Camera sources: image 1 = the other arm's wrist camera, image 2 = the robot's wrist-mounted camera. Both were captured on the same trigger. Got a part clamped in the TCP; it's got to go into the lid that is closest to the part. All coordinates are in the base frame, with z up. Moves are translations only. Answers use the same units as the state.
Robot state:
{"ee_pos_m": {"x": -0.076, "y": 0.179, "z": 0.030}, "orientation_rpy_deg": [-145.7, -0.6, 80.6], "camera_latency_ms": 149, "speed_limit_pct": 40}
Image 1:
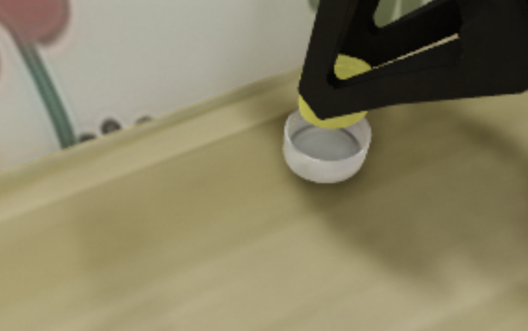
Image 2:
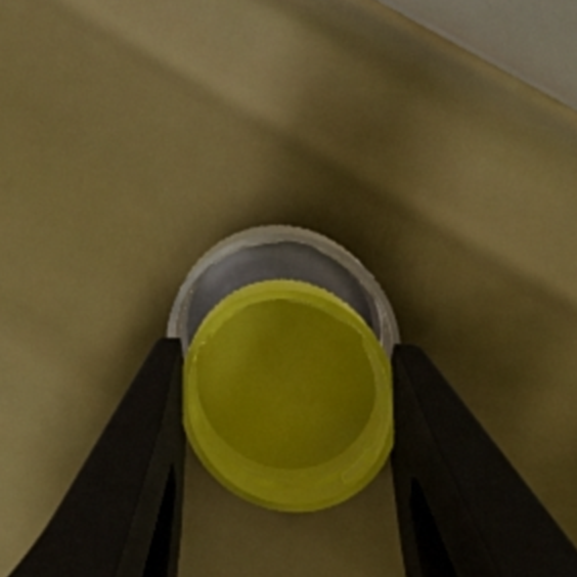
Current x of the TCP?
-0.076 m
